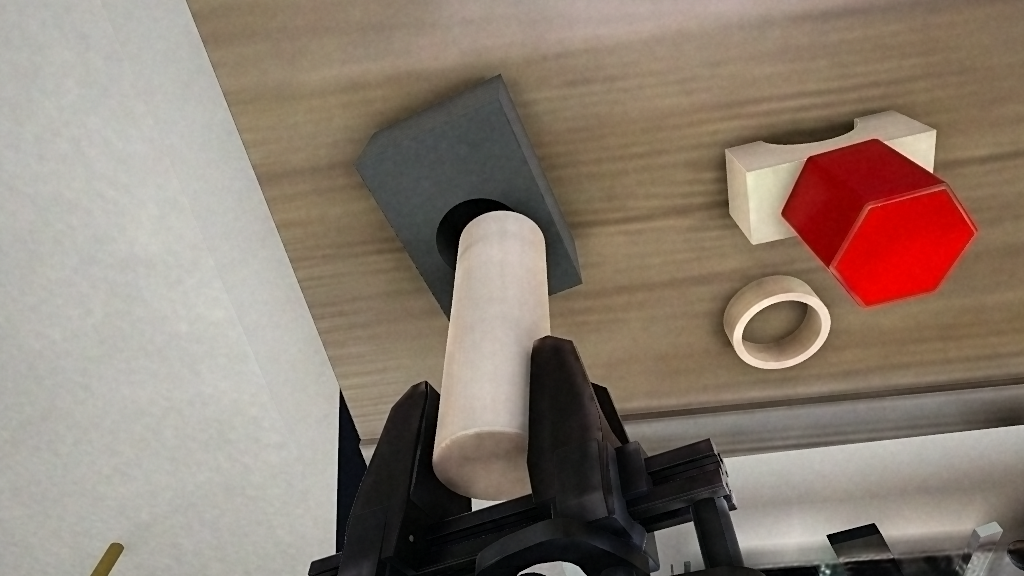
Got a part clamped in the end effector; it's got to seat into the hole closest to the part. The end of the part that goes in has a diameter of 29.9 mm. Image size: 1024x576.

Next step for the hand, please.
Tilt the part's rear end 9 deg toward the camera, pivoting on its leading end. Move the part 7.2 mm left. Then slide it straight in.
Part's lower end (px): x=502, y=245
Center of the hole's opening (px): x=481, y=240
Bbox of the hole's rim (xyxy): [436, 198, 527, 279]
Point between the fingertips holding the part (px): x=499, y=383
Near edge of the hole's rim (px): x=483, y=197
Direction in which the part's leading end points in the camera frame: [0.02, -0.64, 0.77]
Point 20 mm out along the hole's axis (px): x=478, y=268
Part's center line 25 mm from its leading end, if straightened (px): x=501, y=282
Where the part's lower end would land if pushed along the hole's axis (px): x=502, y=241
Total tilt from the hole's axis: 9 deg
